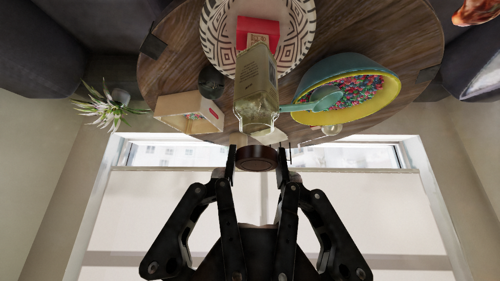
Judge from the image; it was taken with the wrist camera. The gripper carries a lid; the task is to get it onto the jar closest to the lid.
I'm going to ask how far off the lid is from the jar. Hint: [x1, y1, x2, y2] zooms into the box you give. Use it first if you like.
[190, 80, 290, 180]
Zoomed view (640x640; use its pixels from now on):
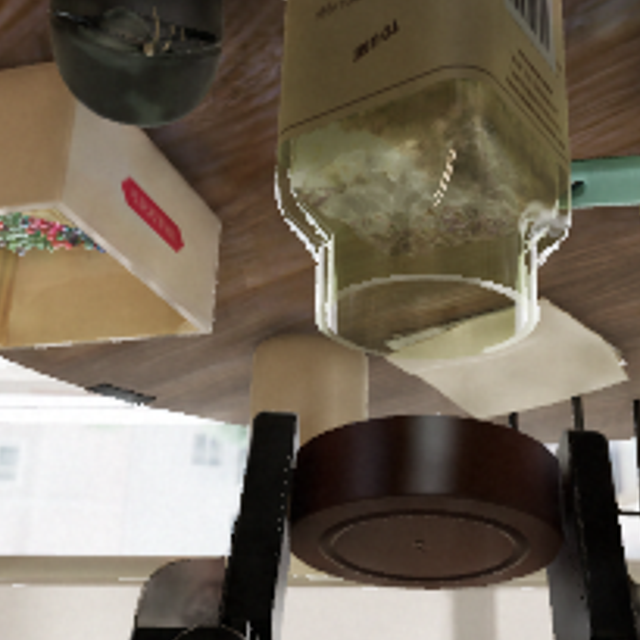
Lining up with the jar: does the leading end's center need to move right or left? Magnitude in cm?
0.0 cm
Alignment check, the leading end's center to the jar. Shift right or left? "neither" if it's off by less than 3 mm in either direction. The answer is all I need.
neither
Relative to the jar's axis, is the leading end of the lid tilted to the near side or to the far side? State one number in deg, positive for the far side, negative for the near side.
10.5
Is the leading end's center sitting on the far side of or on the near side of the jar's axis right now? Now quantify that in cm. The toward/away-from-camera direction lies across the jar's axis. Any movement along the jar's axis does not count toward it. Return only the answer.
0.0 cm
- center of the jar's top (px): (426, 321)
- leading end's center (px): (424, 476)
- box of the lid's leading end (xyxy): [290, 413, 560, 525]
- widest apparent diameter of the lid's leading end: 271 px
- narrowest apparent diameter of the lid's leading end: 111 px
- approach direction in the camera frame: [0.02, -0.95, 0.32]
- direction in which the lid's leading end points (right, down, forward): [0.03, -0.87, 0.48]
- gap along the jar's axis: 2.8 cm
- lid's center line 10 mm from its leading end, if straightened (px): (424, 537)
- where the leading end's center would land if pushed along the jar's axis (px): (425, 321)
